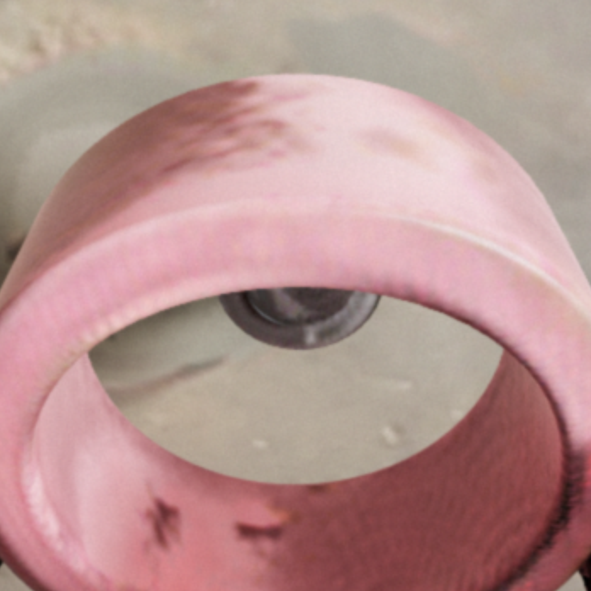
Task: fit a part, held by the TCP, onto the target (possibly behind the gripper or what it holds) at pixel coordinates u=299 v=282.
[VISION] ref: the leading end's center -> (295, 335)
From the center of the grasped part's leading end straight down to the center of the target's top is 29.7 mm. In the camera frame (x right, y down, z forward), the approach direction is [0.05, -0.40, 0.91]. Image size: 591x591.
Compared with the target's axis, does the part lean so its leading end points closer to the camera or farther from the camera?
Closer
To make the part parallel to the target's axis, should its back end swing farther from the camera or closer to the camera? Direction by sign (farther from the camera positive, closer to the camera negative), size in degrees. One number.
-3
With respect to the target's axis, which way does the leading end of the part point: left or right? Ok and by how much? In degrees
1 deg left
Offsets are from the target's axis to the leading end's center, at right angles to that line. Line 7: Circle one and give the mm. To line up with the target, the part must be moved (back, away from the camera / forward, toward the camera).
Back, away from the camera, 10 mm
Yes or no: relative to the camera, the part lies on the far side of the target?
No
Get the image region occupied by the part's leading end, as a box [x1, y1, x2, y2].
[21, 70, 568, 517]
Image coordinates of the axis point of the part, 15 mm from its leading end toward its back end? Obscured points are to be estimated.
(295, 417)
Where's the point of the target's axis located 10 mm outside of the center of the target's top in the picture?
(297, 317)
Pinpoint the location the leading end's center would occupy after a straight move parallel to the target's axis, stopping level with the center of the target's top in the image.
(299, 225)
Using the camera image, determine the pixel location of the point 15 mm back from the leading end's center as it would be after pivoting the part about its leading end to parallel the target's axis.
(292, 412)
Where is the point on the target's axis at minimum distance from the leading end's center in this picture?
(295, 399)
